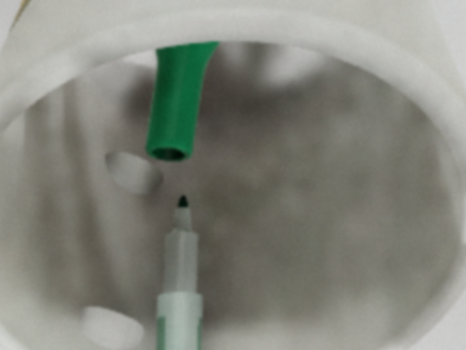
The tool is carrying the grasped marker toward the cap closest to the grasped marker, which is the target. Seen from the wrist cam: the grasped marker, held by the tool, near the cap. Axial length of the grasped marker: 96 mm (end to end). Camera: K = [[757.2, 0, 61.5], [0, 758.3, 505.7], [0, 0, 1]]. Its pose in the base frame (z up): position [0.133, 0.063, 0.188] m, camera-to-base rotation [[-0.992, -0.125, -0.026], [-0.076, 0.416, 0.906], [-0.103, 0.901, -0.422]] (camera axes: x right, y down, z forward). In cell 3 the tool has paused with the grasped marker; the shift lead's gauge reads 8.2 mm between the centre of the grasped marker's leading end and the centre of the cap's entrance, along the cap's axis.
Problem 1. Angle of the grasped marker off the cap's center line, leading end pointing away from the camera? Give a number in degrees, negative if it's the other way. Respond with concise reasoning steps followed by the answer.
If it were straight, the grasped marker would be seen about 74° from end-on
It's seen about 73° from end-on
Its back end leans 74 - 73 = 1° toward the camera, so its leading end points away from the camera
Answer: 1

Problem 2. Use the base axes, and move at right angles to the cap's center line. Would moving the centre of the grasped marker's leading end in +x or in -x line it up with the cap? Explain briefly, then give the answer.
Move right ≈ -4.4 mm, along [-0.99, -0.10, 0.06]
Move away from the camera ≈ 0.1 mm, along [-0.11, 0.84, -0.53]
x: -4.4 × -0.99 + 0.1 × -0.11 = 4.3 mm
Answer: +x

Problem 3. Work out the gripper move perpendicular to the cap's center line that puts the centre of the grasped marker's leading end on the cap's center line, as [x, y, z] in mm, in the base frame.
[4.4, 0.5, -0.3]

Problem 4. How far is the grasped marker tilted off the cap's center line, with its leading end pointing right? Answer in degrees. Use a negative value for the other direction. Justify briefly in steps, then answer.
Leading end at (183, 195)
30 mm back along its center line: (178, 335)
If it were straight, that would be at (163, 335)
The difference has a component of 15.3 px right
At about 4.55 px/mm, that's 15.3 / 4.55 = 3.4 mm
Its back end leans asin(3.4 / 30) = 7° that way, so its leading end points left
Answer: -7

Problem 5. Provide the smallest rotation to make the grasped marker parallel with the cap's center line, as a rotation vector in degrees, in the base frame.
[-2, 5, -3]

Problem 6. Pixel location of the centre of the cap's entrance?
(168, 153)

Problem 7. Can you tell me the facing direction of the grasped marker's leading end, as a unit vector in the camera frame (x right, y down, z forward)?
[0.02, -1.00, -0.09]

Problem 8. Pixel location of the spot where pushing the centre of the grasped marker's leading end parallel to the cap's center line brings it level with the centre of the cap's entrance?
(188, 155)
